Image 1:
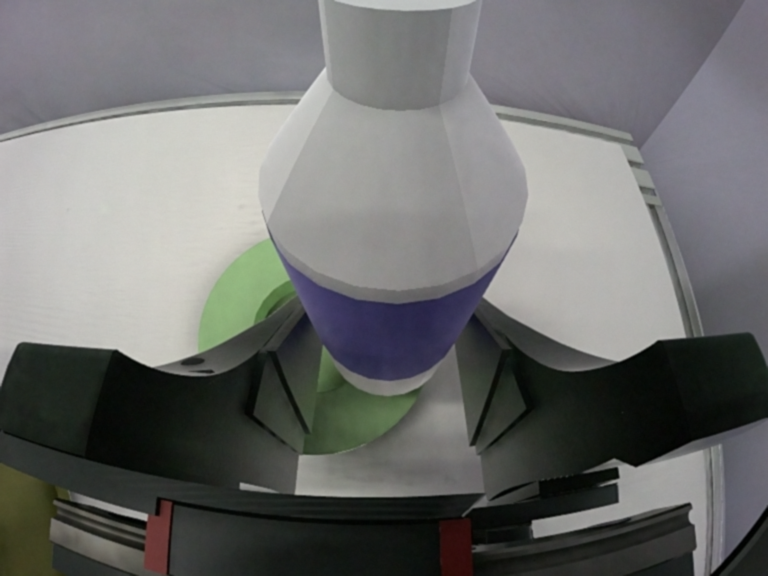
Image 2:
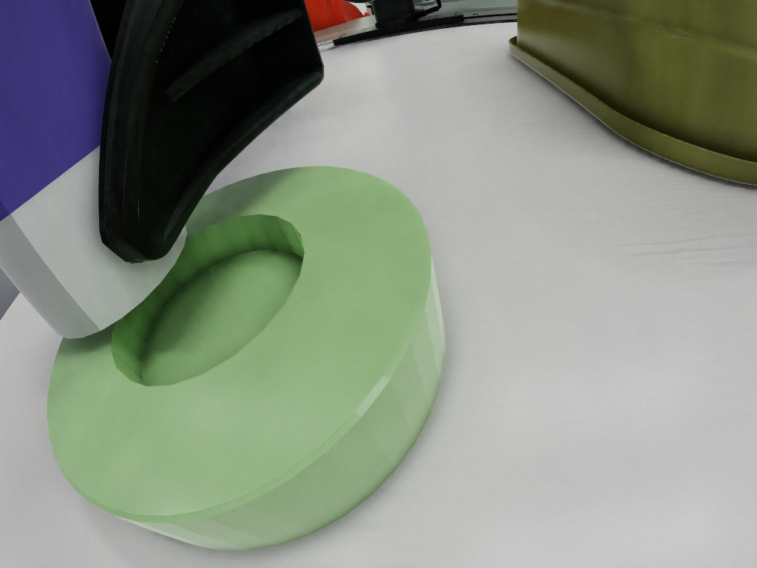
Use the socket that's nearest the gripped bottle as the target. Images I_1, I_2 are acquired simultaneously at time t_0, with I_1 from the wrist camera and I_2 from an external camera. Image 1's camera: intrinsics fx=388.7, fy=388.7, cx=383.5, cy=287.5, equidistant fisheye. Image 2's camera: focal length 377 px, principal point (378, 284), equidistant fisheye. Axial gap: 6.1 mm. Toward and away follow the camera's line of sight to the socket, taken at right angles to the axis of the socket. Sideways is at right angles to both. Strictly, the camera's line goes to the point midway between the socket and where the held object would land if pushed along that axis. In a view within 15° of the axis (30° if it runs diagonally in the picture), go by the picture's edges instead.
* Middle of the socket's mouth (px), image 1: (312, 330)
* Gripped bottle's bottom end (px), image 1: (387, 337)
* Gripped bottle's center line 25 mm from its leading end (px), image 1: (388, 317)
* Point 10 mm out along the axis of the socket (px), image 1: (310, 323)
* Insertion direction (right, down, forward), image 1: [-0.08, 0.41, 0.91]
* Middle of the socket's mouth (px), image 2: (197, 286)
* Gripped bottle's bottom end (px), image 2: (114, 269)
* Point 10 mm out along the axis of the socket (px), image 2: (175, 254)
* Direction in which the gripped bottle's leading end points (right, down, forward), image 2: [0.16, 0.70, 0.70]
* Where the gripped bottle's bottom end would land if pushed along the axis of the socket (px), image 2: (126, 284)
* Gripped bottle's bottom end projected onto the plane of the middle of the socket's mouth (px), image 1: (386, 341)

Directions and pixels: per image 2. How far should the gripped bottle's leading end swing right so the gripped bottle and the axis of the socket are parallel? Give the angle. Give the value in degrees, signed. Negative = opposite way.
+2

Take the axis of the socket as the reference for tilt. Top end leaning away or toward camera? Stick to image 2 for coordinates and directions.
toward

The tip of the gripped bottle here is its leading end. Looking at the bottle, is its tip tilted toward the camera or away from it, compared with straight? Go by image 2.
away

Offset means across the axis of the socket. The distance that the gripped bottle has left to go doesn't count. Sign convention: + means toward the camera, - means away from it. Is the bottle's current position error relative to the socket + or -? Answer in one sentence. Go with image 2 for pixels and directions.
The error is -.

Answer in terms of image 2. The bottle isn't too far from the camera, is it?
Yes, it is.

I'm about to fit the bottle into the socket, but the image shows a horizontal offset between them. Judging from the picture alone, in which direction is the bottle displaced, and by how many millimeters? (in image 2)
Left, 14.8 mm.
